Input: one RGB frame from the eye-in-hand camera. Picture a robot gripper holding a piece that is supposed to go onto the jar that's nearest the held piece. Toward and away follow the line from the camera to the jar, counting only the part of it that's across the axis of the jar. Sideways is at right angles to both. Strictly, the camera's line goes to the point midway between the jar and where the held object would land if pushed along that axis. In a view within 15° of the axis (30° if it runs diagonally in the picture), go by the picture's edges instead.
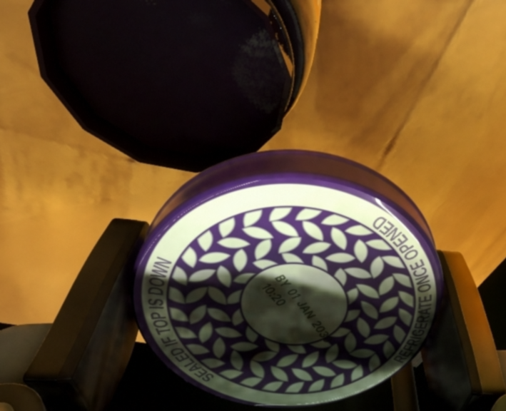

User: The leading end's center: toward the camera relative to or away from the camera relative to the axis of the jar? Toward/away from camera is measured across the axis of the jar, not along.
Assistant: away
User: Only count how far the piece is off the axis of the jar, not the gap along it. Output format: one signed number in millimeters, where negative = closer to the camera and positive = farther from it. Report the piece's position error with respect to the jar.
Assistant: 18
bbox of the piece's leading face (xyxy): [142, 147, 435, 377]
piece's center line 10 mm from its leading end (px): (294, 311)
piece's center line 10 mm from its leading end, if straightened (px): (293, 318)
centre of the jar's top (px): (168, 77)
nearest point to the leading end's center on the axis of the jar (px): (107, 180)
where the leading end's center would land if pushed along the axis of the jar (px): (303, 173)
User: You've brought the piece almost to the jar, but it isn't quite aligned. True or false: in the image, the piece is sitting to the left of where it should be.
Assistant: False
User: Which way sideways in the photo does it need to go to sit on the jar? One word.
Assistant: left
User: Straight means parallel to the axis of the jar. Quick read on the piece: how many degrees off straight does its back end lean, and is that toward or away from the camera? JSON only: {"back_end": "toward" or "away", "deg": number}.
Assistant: {"back_end": "toward", "deg": 13}
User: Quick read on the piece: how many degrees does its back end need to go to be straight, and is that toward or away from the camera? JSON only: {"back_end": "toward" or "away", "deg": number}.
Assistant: {"back_end": "away", "deg": 13}
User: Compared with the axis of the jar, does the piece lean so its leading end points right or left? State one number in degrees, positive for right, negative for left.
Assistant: 2
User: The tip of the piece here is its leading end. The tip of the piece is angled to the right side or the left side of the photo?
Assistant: It is angled to the right side.
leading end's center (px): (295, 281)
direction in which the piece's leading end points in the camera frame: [-0.11, -0.50, 0.86]
